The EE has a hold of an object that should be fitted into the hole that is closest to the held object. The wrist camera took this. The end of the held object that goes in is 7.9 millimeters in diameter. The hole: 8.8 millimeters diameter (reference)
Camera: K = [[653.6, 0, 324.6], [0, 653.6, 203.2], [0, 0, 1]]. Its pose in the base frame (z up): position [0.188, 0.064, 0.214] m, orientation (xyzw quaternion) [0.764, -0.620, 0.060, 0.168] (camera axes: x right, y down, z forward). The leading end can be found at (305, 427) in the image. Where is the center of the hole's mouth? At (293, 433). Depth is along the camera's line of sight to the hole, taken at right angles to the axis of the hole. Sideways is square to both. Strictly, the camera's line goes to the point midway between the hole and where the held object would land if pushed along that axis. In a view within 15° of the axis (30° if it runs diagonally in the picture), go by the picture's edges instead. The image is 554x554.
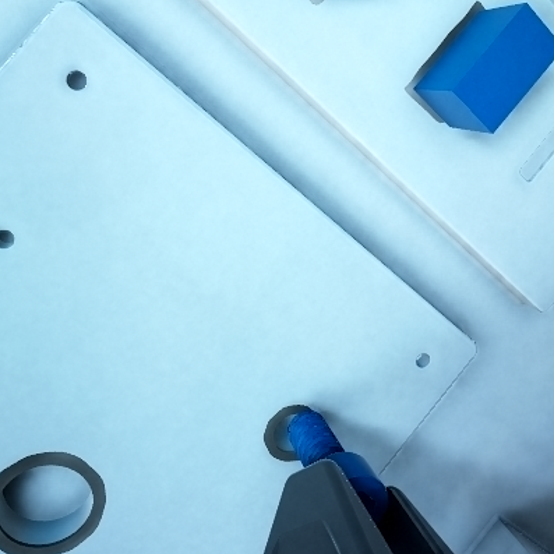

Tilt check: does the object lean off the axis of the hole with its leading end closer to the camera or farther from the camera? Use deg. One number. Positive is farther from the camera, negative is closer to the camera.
0
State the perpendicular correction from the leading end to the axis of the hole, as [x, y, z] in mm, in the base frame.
[-4.1, 0.3, 0.0]
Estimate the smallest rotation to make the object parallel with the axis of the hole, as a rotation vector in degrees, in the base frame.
[-1, -1, 0]
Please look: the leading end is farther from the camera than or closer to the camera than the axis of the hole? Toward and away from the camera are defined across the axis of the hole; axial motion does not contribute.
Closer
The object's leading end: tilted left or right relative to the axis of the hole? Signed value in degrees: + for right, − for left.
-1
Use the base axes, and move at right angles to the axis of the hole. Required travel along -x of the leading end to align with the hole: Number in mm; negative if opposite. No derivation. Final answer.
4
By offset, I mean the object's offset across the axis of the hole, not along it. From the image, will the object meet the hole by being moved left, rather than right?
Yes
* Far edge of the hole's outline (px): (302, 449)
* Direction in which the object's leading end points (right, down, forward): [-0.32, -0.17, 0.93]
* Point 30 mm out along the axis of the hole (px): (339, 526)
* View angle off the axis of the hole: 33°
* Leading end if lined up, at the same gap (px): (299, 445)
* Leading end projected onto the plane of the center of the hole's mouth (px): (299, 415)
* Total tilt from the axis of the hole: 1°
